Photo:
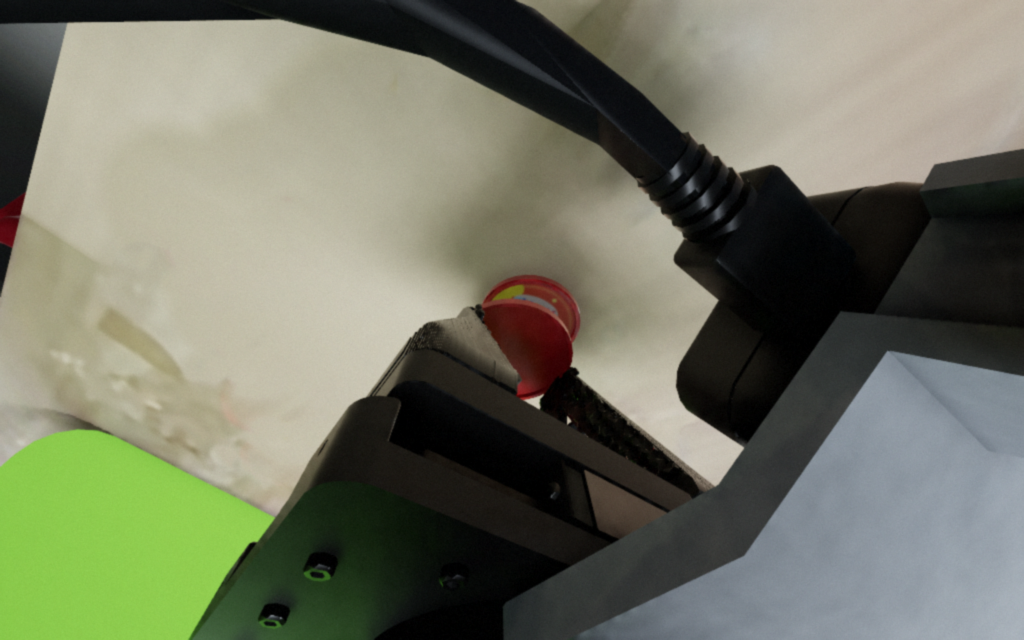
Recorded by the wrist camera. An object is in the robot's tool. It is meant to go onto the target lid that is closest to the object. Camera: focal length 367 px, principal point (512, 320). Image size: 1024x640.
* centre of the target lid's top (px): (529, 323)
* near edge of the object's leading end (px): (516, 297)
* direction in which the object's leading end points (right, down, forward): [0.03, -0.54, 0.84]
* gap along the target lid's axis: 29 mm
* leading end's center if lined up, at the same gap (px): (525, 364)
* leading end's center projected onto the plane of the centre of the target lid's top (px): (517, 310)
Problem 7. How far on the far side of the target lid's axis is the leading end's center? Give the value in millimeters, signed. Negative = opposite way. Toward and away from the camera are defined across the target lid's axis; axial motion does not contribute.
-7
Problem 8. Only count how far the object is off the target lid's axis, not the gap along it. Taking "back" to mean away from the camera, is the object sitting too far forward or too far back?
too far forward
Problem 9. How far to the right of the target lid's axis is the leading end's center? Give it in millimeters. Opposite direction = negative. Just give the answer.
-7
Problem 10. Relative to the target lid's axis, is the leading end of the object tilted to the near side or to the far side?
far side
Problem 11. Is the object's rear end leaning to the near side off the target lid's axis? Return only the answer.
yes
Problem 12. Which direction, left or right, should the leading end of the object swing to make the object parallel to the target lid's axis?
right
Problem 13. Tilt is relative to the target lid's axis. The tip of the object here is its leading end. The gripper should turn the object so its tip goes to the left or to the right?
So the tip goes to the right.
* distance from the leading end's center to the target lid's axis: 10 mm
